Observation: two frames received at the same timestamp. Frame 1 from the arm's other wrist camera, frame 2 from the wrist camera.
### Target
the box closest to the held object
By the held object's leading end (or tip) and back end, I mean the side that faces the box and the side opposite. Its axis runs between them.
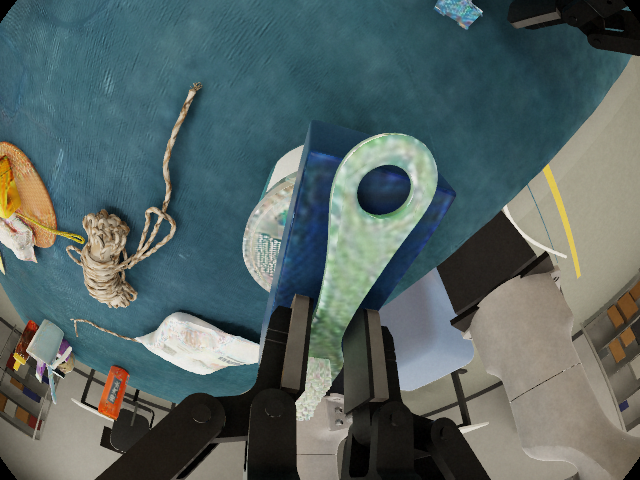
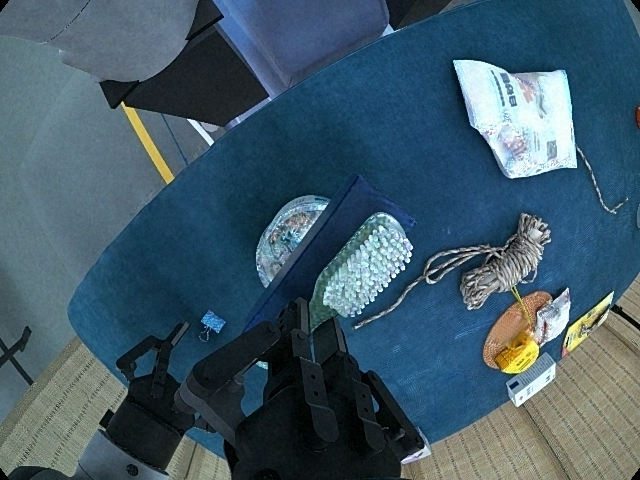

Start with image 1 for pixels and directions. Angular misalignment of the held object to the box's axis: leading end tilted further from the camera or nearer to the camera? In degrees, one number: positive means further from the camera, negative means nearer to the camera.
7
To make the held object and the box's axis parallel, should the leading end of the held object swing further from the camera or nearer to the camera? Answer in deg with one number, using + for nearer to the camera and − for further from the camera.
7
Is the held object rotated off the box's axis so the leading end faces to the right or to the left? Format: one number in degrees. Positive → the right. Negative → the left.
-1
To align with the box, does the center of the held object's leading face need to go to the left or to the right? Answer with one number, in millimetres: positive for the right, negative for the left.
1.1
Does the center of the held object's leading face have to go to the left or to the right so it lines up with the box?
right
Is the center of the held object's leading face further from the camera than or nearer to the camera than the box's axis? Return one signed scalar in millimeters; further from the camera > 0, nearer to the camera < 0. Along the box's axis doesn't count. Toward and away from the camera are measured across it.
-10.8
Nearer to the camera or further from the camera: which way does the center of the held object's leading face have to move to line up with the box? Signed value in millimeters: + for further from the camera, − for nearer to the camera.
10.8
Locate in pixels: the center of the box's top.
(324, 314)
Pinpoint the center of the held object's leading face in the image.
(323, 327)
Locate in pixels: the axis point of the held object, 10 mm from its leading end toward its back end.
(324, 347)
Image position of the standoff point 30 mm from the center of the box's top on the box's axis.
(327, 372)
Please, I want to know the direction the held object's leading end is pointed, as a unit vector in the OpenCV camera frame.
[-0.04, -0.55, 0.83]
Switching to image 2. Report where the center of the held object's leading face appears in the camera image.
(318, 309)
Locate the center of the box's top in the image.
(321, 286)
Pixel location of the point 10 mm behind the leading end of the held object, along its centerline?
(317, 318)
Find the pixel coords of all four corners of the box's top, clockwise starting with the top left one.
(359, 175), (418, 222), (293, 365), (239, 336)
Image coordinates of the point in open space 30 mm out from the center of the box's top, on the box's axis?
(322, 309)
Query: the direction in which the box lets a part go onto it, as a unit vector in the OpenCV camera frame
[-0.03, -0.31, 0.95]
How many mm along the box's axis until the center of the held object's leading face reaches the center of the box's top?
13.5 mm
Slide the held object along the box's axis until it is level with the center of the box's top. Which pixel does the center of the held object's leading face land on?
(317, 299)
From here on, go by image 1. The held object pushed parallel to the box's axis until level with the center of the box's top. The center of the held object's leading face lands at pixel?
(322, 302)
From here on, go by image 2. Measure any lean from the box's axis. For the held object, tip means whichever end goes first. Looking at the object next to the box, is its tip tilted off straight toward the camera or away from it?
Its tip is tilted off toward the camera.
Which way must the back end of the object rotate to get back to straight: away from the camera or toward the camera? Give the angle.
Toward the camera, 6°
